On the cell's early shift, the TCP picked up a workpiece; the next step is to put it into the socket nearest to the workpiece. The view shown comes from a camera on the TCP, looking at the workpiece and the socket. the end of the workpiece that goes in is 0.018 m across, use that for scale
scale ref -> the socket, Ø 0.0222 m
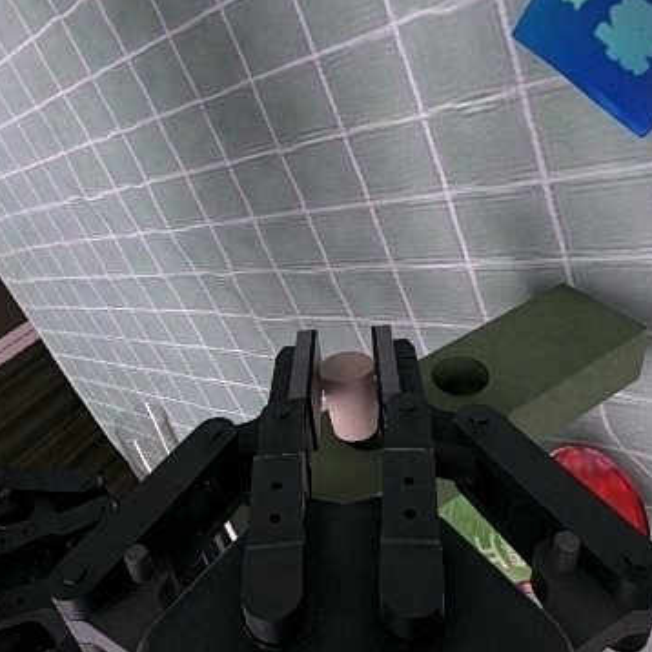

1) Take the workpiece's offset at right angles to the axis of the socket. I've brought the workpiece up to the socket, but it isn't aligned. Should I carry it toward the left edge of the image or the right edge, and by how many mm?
The right edge, 4.7 mm

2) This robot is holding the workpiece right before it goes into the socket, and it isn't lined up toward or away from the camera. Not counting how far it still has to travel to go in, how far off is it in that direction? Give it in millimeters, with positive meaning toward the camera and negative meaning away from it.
+3.0 mm

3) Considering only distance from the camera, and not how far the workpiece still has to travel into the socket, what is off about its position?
It is too close to the camera

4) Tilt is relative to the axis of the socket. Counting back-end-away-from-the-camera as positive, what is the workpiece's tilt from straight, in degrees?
10 degrees

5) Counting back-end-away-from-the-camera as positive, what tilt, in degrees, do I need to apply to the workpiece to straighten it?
-10 degrees

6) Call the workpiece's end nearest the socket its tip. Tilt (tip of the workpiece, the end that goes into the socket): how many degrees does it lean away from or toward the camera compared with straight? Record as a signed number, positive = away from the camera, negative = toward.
-10°
